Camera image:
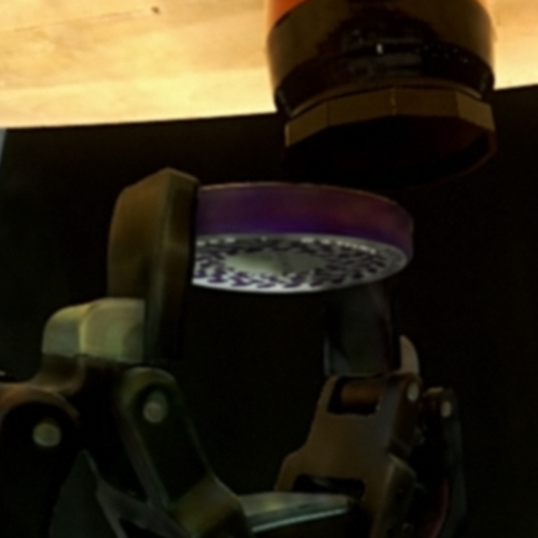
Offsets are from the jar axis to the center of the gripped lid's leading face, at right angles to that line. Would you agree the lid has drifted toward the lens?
Yes
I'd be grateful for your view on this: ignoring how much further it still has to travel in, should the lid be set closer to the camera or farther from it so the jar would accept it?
farther
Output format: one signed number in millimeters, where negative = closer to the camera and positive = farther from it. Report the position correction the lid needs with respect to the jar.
8.9
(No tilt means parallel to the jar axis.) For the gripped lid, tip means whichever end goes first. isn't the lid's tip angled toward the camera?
no
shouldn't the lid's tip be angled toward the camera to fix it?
yes
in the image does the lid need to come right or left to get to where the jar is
right
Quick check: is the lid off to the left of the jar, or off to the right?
It's off to the left.
